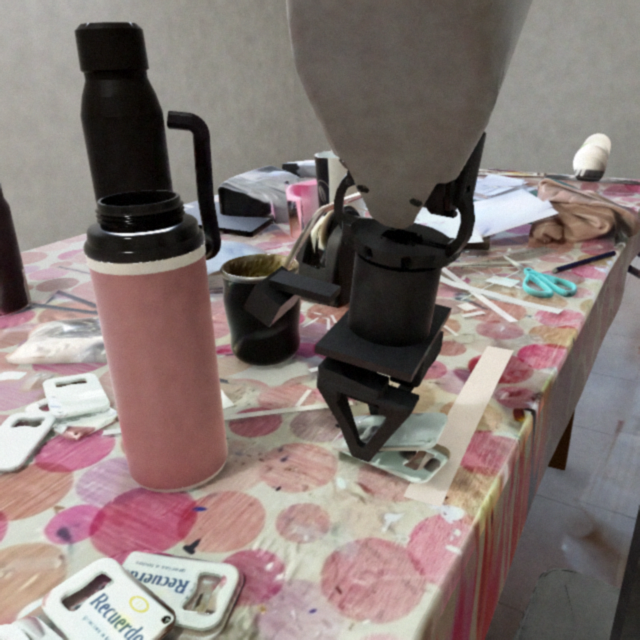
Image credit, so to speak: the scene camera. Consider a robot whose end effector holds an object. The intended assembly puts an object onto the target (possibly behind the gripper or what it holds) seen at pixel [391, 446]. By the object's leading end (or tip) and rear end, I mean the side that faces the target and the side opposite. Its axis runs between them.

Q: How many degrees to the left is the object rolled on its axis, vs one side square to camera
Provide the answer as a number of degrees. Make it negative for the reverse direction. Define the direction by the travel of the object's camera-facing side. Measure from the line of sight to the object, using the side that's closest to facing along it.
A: 27

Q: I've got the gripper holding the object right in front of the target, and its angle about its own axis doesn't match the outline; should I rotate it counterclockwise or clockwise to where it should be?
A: Rotate it 13° clockwise.

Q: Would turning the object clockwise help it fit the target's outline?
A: Yes.

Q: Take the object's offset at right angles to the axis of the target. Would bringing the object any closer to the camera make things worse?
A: Yes

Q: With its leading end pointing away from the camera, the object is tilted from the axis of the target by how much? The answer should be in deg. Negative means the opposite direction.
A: -6

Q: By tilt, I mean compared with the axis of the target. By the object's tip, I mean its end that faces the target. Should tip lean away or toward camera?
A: away

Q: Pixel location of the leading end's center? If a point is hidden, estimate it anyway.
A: (389, 434)

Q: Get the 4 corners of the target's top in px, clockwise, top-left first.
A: (329, 443), (365, 415), (455, 449), (423, 483)

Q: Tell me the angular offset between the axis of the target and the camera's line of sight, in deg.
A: 55 degrees

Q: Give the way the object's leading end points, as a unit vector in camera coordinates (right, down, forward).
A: [0.27, 0.93, 0.26]

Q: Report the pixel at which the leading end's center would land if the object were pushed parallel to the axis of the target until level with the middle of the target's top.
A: (389, 450)
